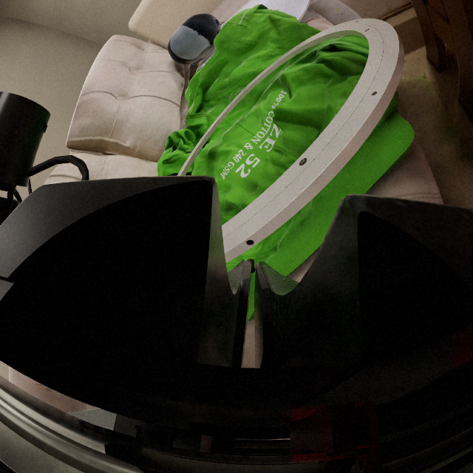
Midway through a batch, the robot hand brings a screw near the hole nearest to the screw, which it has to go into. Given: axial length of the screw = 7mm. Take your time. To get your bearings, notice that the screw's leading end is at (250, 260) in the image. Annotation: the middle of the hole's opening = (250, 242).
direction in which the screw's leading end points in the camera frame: [0.02, -0.75, 0.66]
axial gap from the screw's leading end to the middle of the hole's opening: 8.4 mm
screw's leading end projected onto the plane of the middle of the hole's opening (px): (250, 249)
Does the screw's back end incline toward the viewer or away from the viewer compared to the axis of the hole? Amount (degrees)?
Unclear from this view: probably between 20 degrees toward and 24 degrees away. A closer look or another angle would help.
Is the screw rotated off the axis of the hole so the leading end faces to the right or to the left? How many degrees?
Unclear from this view: probably between 11 degrees left and 33 degrees right. A closer look or another angle would help.
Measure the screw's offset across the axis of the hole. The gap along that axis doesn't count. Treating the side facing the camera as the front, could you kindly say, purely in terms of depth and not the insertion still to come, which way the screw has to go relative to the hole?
Toward the front
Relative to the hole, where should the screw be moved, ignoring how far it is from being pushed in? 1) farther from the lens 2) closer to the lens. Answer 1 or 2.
2
